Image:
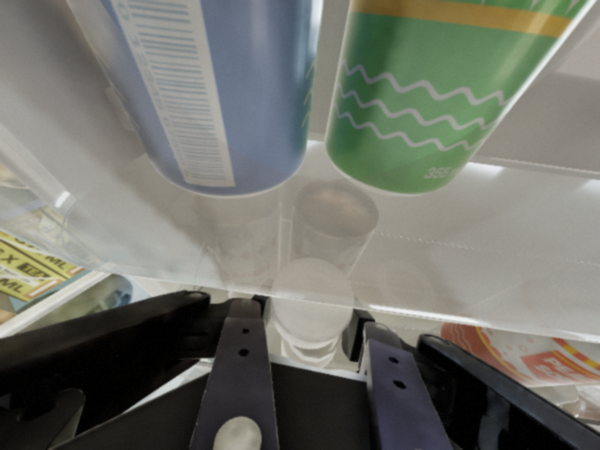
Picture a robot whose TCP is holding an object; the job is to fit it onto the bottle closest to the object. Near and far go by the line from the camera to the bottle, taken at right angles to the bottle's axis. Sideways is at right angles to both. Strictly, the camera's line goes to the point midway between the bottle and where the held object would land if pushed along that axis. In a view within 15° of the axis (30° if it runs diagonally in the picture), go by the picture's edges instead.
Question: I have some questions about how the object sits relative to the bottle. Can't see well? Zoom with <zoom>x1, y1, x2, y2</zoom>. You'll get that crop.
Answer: <zoom>240, 250, 370, 380</zoom>
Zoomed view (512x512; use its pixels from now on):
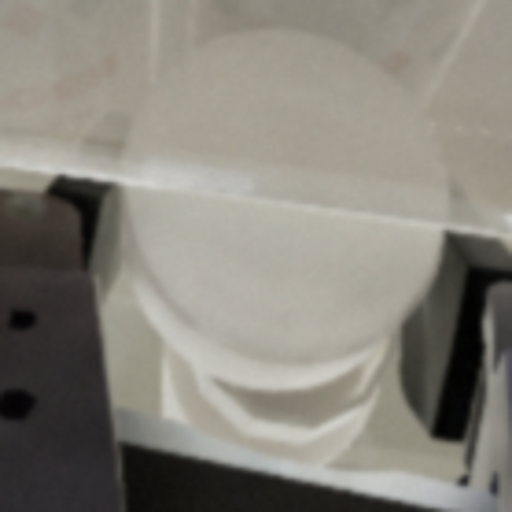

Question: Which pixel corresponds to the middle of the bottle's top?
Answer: [293, 299]

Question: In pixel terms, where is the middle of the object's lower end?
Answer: [270, 217]

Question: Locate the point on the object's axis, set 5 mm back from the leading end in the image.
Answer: [274, 206]

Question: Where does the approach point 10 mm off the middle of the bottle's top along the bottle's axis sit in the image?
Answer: [302, 281]

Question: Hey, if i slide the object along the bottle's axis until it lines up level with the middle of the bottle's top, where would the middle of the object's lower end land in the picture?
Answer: [247, 283]
